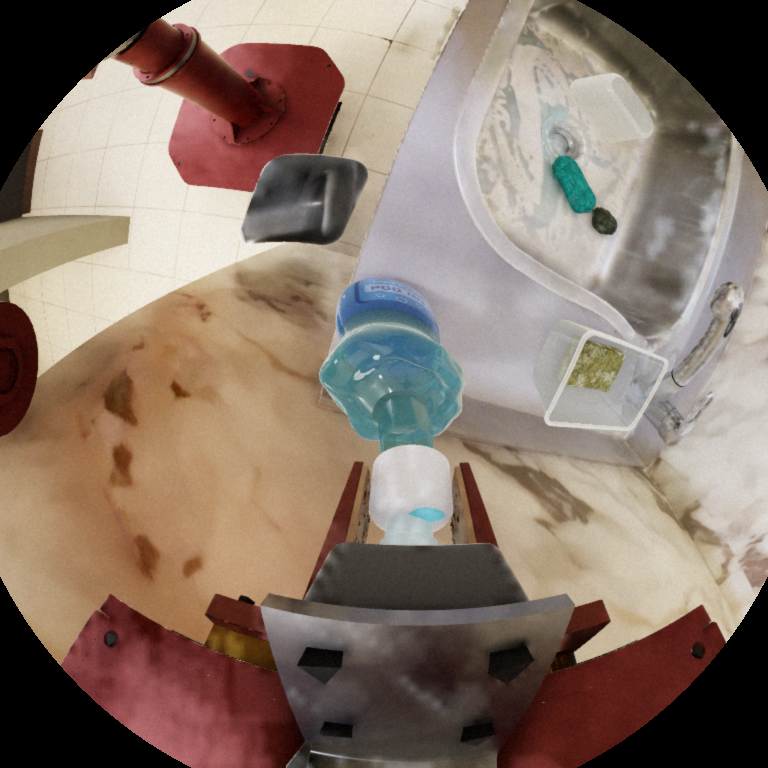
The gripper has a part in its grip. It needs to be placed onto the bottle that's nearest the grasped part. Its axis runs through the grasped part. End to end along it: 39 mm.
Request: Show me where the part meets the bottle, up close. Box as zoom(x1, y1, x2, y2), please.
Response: zoom(320, 370, 530, 580)
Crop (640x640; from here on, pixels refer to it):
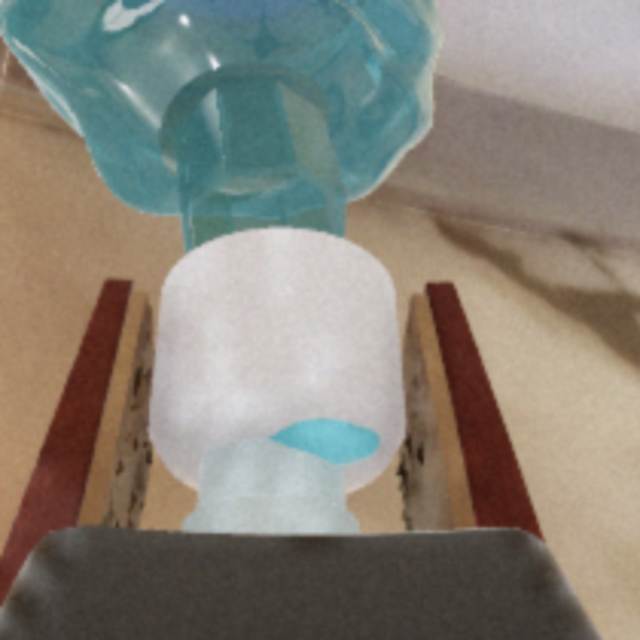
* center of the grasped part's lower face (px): (278, 305)
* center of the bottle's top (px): (264, 230)
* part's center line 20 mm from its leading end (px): (276, 436)
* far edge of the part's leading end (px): (289, 368)
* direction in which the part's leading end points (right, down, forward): [0.06, -0.59, 0.81]
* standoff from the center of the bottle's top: 0.0151 m
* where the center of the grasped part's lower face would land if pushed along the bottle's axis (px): (264, 227)
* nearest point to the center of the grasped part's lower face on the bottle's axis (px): (277, 307)
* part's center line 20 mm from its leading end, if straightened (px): (298, 429)
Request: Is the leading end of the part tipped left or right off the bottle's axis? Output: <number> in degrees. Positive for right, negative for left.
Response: +8
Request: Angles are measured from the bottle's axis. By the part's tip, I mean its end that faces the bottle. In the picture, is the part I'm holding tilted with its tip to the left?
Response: No
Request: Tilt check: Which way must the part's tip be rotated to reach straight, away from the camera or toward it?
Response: The tip must be rotated 3° away from the camera.
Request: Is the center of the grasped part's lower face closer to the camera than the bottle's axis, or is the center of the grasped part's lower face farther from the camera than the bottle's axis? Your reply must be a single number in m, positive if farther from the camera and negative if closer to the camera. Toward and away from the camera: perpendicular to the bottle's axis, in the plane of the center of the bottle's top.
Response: -0.0005
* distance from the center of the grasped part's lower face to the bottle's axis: 0.0005 m
